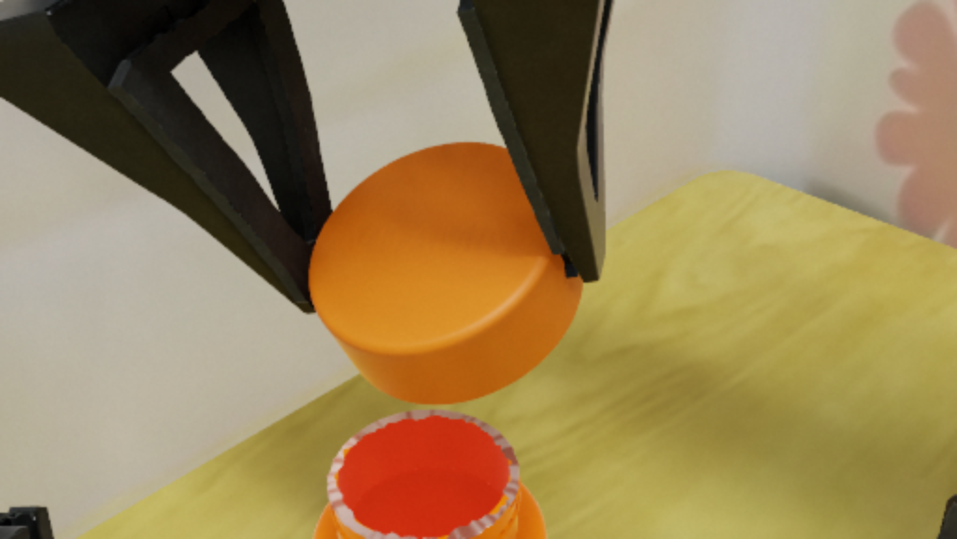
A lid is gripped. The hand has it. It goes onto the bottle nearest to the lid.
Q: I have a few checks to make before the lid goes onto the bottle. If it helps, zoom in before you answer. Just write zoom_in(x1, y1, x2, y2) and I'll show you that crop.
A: zoom_in(160, 19, 680, 539)
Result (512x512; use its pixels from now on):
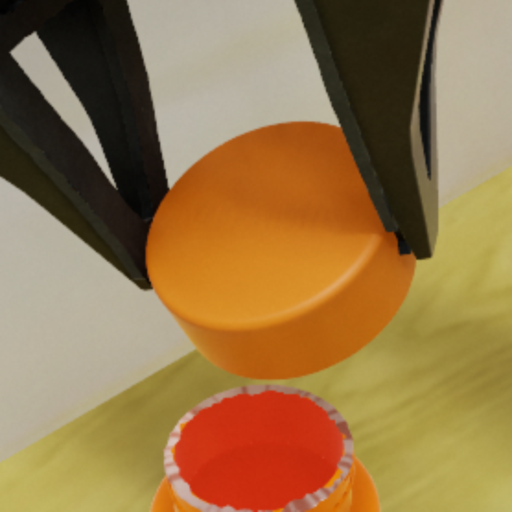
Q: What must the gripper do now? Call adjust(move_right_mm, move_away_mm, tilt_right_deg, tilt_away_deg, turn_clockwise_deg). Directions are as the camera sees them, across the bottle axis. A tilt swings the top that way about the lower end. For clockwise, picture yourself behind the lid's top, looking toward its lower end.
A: adjust(-10.1, -11.3, 18, 17, 0)
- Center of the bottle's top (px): (259,445)
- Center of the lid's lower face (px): (295,271)
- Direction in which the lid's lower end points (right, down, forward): [0.32, 0.59, 0.74]
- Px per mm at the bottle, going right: 4.7
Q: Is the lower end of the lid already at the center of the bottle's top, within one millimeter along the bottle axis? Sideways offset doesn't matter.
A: No
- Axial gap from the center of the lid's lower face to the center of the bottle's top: 36 mm
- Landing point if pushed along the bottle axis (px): (303,405)
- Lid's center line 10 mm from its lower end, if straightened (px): (293,229)
